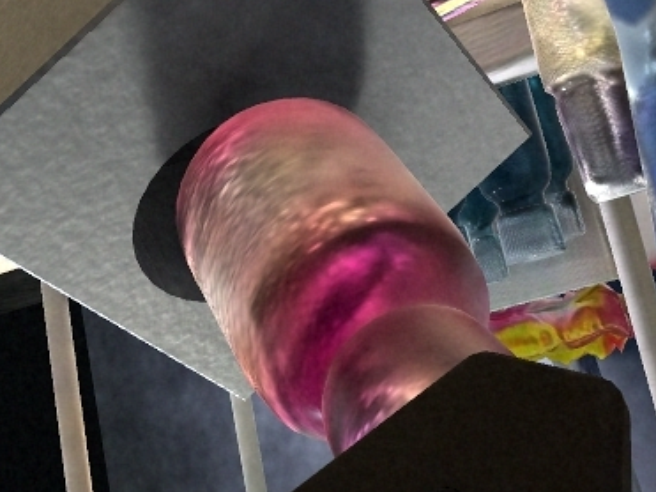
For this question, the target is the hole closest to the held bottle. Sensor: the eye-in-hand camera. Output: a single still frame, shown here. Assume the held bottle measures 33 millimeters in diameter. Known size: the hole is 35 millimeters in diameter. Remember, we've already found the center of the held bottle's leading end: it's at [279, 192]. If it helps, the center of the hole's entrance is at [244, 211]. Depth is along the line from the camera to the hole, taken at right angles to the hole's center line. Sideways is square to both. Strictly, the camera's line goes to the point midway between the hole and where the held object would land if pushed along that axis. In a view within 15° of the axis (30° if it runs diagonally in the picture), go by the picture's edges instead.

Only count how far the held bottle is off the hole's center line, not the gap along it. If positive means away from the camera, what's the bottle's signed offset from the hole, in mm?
-2.6 mm
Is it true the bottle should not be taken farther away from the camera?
No
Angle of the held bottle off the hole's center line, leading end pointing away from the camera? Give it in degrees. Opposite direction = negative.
14
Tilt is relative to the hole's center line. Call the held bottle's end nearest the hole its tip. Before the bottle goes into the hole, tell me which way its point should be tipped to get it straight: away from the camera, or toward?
Toward
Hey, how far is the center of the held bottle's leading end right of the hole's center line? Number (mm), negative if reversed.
6.1
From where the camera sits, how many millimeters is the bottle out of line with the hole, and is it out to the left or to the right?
6.1 mm, to the right
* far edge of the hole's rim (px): [288, 275]
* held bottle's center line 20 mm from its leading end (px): [321, 254]
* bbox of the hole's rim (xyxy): [132, 113, 346, 301]
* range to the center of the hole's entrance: 16.4 cm
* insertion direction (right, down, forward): [-0.44, -0.49, 0.75]
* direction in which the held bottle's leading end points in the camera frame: [-0.33, -0.32, 0.89]
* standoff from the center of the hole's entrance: 3.5 mm
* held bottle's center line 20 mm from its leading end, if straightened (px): [338, 276]
